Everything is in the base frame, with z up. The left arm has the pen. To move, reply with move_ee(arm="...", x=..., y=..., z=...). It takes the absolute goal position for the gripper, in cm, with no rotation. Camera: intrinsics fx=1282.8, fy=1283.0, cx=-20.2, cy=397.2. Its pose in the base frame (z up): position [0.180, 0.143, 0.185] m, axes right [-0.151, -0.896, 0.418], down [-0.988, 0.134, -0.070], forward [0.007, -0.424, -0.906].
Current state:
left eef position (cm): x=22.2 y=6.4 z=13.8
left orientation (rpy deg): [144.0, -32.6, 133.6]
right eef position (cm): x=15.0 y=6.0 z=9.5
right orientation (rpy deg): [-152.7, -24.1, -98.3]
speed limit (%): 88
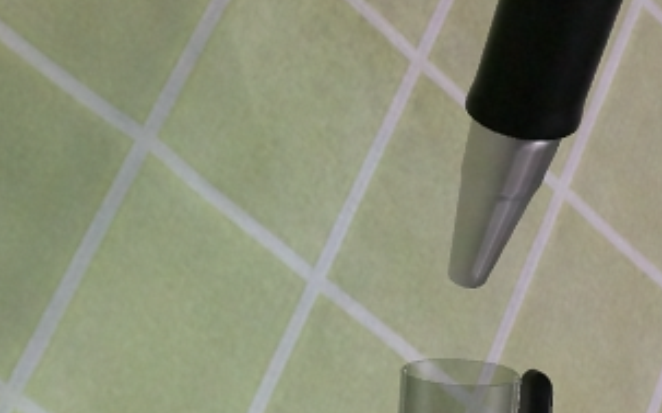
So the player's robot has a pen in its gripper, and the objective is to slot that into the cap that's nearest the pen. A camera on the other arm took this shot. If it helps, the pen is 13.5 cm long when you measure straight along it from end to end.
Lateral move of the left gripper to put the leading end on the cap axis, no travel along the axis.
move_ee(arm="left", x=22.2, y=6.4, z=13.8)

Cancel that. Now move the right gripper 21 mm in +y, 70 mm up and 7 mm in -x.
move_ee(arm="right", x=14.3, y=8.1, z=16.5)
